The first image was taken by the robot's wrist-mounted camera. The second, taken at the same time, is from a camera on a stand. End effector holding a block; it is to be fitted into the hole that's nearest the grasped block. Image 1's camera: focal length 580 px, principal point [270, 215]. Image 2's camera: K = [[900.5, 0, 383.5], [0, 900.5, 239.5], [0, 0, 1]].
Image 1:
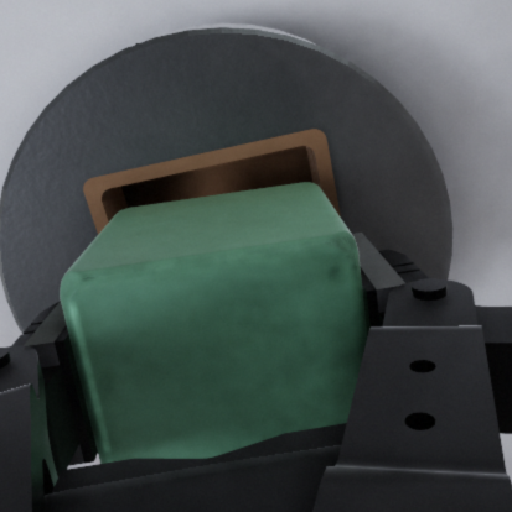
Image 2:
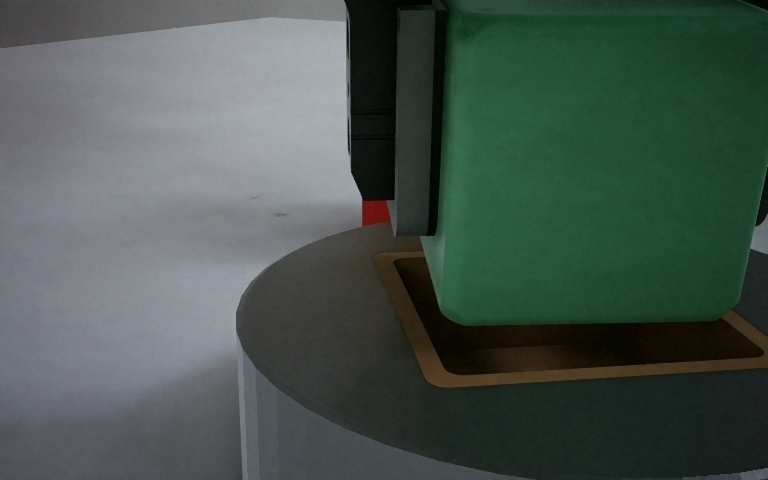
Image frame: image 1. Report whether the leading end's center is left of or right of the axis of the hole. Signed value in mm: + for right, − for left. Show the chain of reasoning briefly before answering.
Leading end at [232, 288], hole at [230, 265]
Gap along the axis ≈ 6.2 mm
Pushed straight in, it lands at [232, 276]
Its miss has a component of 1.7 px right
Scale that way ≈ 3.97 px/mm
Offset = 1.7 / 3.97 = 0.4 mm
Final answer: +0.4
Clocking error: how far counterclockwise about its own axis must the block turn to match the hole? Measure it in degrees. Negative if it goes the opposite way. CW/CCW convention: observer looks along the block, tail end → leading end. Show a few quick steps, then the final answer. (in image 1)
Across its leading end, its midline runs from [136, 302] to [328, 273]
Matched to the hole, that would run from [138, 309] to [327, 267]
So it's rolled about 4° clockwise
Final answer: +4
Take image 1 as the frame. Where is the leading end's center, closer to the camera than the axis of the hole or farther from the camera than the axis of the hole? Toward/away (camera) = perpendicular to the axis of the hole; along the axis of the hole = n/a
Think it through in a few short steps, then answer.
Image 1: leading end at [232, 288], hole at [230, 265]
Image 2: leading end at [555, 262], hole at [557, 301]
Let g be the gap along the axis, d the offset away from image 1's camera, and s the offset to the right in image 1
s ≈ 0.4 mm
In image 1 it looks 5.6 mm out along the axis: 0.42 g + 0.91 d = 5.6
In image 2 it looks 7.0 mm out along the axis: 0.93 g + 0.37 d - 0.05 s = 7.0
Solving: g = 6.2 mm, d = 3.3 mm
Final answer: farther
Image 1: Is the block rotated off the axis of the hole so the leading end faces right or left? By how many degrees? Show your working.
Leading end at [232, 288]
30 mm back along its center line: [231, 344]
If it were straight, that would be at [233, 358]
The difference has a component of 2.6 px left
At about 5.16 px/mm, that's 2.6 / 5.16 = 0.5 mm
Its tail end leans asin(0.5 / 30) = 1° that way, so its leading end points right
Final answer: right, 1 degree
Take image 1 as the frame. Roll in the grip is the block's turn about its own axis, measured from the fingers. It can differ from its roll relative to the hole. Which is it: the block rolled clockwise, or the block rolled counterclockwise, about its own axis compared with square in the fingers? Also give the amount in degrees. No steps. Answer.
0 degrees
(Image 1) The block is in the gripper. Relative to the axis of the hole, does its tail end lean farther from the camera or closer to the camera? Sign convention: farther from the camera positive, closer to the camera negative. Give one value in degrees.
-6
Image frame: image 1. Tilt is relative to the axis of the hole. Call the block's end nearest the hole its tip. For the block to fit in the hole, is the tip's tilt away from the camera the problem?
Yes
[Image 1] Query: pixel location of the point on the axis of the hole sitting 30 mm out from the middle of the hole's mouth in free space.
[231, 327]
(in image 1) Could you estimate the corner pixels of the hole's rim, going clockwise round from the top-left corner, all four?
[98, 191], [312, 143], [348, 330], [158, 372]
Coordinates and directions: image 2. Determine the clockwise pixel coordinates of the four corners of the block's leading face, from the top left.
[411, 212], [638, 210], [738, 325], [443, 331]
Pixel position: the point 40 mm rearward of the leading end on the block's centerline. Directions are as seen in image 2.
[579, 40]
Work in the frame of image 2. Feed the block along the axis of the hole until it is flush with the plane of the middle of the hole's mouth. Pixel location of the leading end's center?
[552, 294]
